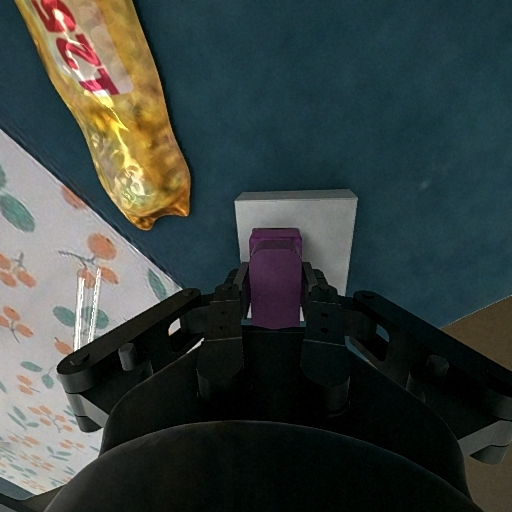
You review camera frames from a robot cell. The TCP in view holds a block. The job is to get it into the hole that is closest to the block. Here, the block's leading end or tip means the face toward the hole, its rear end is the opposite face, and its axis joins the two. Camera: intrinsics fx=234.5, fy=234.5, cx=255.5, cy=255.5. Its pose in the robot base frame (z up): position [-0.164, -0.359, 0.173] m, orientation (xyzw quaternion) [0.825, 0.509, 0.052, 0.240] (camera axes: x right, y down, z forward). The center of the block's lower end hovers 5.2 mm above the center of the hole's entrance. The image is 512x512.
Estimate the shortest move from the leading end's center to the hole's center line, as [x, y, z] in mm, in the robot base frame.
[0.1, 0.1, 0.0]
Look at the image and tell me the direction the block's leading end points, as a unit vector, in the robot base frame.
[0.08, -0.13, -0.99]
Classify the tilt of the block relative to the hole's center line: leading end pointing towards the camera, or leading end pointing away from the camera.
away
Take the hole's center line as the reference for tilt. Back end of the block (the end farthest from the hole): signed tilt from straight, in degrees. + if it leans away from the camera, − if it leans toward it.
-8°
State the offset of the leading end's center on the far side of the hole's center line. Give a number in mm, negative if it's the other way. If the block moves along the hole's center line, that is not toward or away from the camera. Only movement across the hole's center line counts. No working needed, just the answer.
0
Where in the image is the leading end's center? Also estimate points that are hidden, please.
(275, 272)
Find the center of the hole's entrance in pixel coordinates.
(276, 269)
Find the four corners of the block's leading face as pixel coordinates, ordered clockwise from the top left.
(252, 229), (299, 229), (296, 311), (255, 310)
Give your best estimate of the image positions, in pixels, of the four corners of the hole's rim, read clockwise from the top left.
(251, 227), (300, 227), (298, 305), (257, 303)
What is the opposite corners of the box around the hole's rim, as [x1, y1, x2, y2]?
[251, 227, 300, 305]
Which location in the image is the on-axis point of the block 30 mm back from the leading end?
(275, 293)
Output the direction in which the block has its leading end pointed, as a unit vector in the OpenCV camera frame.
[0.08, -0.33, 0.94]
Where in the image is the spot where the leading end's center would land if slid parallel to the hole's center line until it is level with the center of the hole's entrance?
(276, 269)
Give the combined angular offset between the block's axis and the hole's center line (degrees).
9 degrees
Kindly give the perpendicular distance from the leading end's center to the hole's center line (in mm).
0 mm
